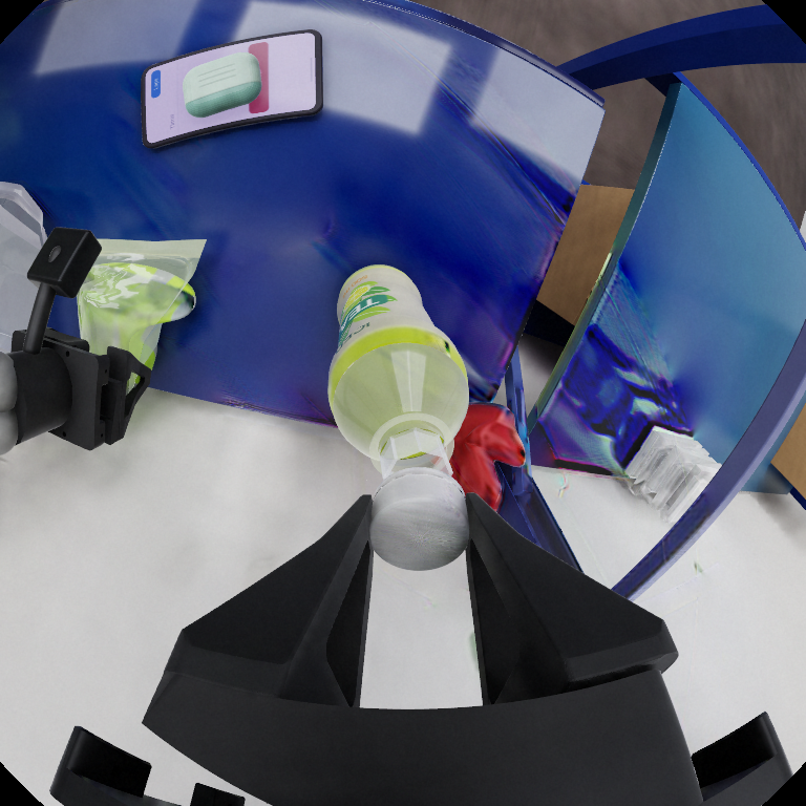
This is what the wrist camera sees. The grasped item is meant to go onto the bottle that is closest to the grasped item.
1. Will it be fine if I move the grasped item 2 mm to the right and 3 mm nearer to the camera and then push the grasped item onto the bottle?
Not yet. Tilt the grasped item's tail end 8 deg to the right and 11 deg further from the camera, pivoting on its leading end. Then make that move, and push it straight on.
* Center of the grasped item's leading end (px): (419, 506)
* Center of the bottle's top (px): (418, 475)
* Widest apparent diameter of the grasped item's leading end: 93 px
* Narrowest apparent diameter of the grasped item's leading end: 73 px
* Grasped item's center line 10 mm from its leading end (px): (419, 526)
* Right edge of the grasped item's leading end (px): (465, 498)
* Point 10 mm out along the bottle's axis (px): (424, 496)
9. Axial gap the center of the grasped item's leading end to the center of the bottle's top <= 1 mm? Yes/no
No
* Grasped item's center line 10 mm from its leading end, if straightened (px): (424, 529)
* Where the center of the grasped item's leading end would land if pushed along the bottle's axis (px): (413, 483)
